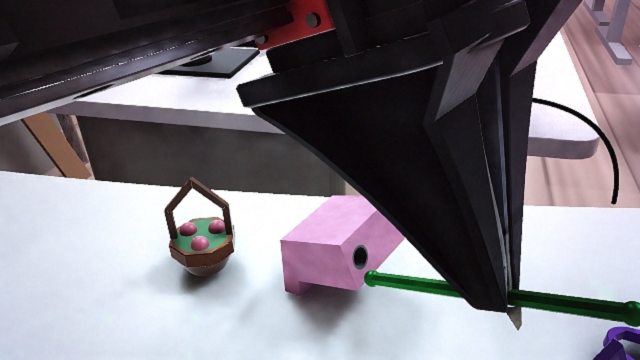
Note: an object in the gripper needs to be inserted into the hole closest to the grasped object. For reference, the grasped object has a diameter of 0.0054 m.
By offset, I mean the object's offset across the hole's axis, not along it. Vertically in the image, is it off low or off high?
Low

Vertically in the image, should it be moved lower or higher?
Higher
